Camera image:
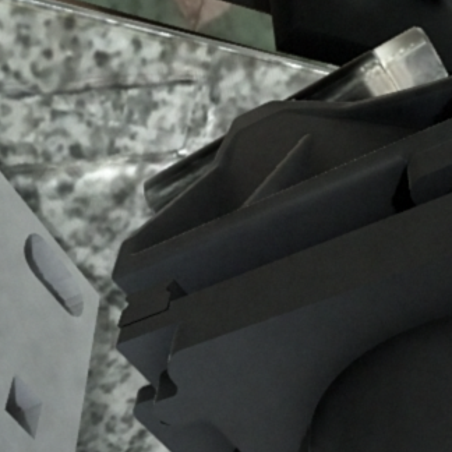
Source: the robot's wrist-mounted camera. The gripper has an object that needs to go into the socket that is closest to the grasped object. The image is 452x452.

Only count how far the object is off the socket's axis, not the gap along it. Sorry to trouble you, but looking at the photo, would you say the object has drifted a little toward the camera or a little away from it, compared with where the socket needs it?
away
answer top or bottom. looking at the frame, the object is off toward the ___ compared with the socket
top
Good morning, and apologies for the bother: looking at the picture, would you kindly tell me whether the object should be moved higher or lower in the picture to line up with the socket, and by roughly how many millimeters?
Lower, by 2 mm
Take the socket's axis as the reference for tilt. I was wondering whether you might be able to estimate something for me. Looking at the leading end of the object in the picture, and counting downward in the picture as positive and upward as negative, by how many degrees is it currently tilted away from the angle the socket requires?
+4.6°
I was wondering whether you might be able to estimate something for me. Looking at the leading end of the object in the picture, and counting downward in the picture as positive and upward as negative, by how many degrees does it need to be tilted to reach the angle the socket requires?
-4.6°
